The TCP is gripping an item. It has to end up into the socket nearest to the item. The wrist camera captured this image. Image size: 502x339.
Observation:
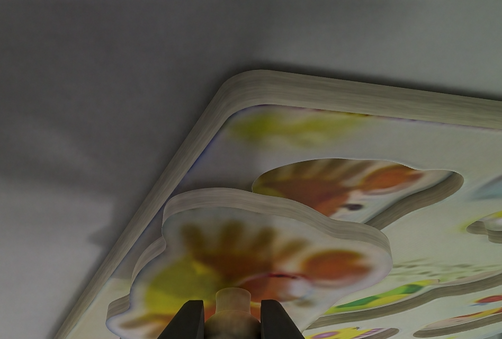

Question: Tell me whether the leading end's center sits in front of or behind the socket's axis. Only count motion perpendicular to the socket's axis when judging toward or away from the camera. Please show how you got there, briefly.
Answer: Leading end at (240, 282), socket at (311, 226)
Gap along the axis ≈ 9.7 mm
Pushed straight in, it lands at (234, 236)
Its miss has a component of 1.9 px toward the viewer
Scale that way ≈ 1.58 px/mm
Offset = 1.9 / 1.58 = 1.2 mm
Final answer: in front

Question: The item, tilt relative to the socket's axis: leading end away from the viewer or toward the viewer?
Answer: away

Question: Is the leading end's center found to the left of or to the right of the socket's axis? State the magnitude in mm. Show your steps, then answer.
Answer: Leading end at (240, 282), socket at (311, 226)
Gap along the axis ≈ 9.7 mm
Pushed straight in, it lands at (234, 236)
Its miss has a component of 77.9 px to the left
Scale that way ≈ 4.84 px/mm
Offset = 77.9 / 4.84 = 16.1 mm
Final answer: left, 16.1 mm

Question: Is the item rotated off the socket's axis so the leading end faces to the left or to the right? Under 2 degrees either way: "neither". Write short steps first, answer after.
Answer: Leading end at (240, 282)
10 mm back along its center line: (239, 329)
If it were straight, that would be at (246, 333)
The difference has a component of 6.0 px to the left
At about 5.24 px/mm, that's 6.0 / 5.24 = 1.1 mm
Its tail end leans asin(1.1 / 10) = 6° that way, so its leading end points to the right
Final answer: right

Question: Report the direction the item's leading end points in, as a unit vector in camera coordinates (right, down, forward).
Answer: [-0.01, -0.78, 0.62]

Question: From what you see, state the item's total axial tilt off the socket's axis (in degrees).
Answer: 16 degrees
